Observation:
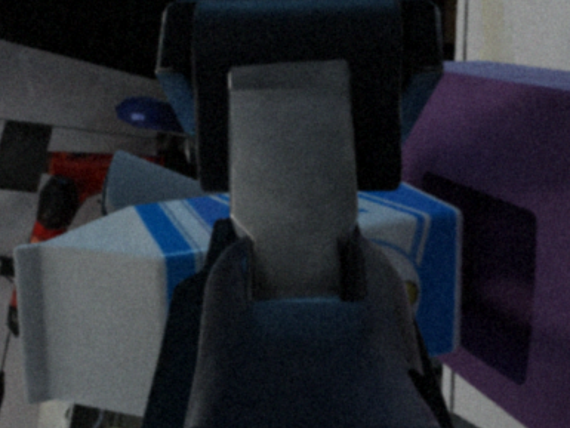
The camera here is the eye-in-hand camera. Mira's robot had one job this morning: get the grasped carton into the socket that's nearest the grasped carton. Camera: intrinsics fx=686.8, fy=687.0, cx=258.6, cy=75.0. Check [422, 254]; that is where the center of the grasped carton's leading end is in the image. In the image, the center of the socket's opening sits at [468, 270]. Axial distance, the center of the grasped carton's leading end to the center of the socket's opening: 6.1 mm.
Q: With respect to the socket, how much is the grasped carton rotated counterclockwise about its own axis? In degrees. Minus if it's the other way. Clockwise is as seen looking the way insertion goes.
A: -1
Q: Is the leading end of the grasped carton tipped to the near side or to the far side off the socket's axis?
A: near side
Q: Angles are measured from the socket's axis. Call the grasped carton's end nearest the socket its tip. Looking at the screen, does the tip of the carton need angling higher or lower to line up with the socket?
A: Lower
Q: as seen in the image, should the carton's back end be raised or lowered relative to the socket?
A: it should be raised.
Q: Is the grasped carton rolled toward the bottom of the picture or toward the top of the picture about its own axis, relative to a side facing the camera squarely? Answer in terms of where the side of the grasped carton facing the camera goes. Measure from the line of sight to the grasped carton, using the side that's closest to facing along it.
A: down
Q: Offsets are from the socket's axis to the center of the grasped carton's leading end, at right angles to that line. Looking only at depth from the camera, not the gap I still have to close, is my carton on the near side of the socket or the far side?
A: It's on the far side.
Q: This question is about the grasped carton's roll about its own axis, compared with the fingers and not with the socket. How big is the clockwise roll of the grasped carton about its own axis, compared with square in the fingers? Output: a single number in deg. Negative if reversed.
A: +5
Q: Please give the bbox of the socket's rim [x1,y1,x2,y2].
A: [414, 169, 539, 393]
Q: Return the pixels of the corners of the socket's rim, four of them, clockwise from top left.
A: [421, 169], [539, 214], [527, 393], [414, 313]
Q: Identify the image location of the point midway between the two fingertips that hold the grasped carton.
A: [296, 284]
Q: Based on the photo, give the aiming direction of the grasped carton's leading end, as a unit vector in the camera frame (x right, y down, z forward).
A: [0.94, -0.07, 0.34]
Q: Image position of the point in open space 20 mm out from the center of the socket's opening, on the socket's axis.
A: [406, 280]
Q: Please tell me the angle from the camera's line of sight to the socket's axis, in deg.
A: 52
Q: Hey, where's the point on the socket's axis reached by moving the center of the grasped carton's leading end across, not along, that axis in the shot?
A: [450, 273]
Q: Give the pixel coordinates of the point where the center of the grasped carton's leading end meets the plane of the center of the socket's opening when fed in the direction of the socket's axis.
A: [439, 251]
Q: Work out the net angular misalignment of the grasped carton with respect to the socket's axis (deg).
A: 4
